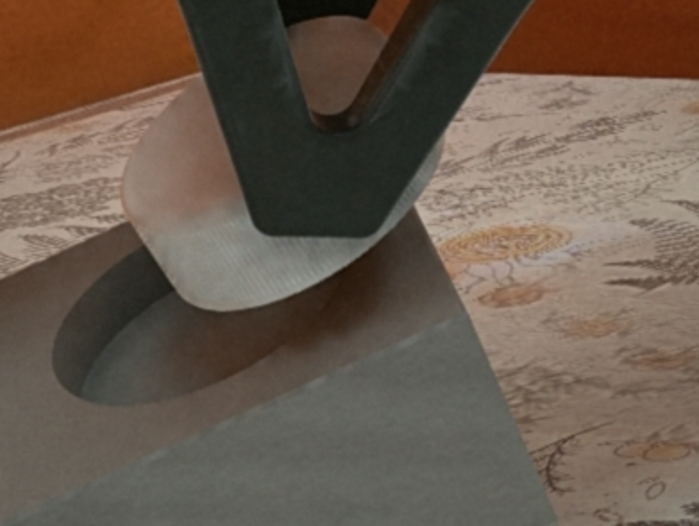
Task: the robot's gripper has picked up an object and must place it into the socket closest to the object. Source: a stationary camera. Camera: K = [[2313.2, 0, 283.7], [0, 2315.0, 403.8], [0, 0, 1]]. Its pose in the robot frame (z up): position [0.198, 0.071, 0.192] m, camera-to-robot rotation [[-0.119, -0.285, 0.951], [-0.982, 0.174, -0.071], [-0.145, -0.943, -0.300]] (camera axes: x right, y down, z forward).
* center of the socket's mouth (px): (198, 299)
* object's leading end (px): (306, 200)
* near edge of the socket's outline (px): (231, 376)
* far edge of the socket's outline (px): (168, 230)
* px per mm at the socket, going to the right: 7.7
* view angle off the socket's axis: 61°
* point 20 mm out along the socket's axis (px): (134, 175)
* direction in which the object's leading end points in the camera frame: [0.51, 0.69, 0.51]
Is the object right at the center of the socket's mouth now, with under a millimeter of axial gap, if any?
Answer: no
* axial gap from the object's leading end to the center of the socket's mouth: 10 mm
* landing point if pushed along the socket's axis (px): (336, 264)
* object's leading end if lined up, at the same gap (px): (166, 237)
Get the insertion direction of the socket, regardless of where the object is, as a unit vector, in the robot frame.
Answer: [0.25, -0.28, -0.93]
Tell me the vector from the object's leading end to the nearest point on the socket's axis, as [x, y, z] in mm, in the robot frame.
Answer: [7.4, 17.7, -3.4]
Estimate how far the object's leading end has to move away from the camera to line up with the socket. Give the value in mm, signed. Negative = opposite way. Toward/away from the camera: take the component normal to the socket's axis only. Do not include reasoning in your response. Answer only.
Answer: 8
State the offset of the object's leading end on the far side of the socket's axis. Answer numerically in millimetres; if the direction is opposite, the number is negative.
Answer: -8
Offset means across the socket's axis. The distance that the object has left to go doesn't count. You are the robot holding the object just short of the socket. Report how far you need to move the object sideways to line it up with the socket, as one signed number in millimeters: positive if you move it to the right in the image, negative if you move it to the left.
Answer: -18 mm
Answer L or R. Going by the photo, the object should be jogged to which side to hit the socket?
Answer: L
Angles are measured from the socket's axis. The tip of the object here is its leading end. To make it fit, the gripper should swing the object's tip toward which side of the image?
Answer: Left
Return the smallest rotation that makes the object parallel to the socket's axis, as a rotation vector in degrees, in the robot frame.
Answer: [8, 0, 2]
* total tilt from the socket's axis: 8°
